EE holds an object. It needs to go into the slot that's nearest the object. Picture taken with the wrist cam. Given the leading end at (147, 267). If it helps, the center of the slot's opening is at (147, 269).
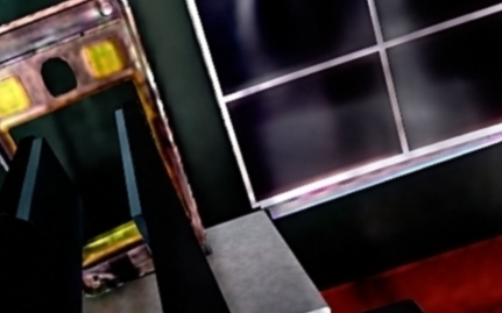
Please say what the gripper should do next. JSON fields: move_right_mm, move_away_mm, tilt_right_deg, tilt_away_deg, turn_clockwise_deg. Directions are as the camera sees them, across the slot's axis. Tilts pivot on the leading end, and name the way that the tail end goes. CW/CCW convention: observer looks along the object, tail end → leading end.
{"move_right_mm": -0.2, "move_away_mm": -0.1, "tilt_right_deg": 0, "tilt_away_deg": 1, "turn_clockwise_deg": 8}

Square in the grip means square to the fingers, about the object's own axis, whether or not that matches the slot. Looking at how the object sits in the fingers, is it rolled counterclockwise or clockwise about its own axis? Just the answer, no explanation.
counterclockwise

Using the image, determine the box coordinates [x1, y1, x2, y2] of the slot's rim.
[84, 242, 213, 296]

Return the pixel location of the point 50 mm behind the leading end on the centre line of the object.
(97, 160)

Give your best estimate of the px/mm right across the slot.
2.7

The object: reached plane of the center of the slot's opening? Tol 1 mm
yes

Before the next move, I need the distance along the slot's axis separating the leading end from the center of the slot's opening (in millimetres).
0.5 mm

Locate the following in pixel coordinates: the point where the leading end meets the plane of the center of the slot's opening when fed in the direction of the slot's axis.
(147, 268)

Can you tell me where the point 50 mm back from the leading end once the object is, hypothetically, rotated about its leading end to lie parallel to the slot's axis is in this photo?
(95, 160)
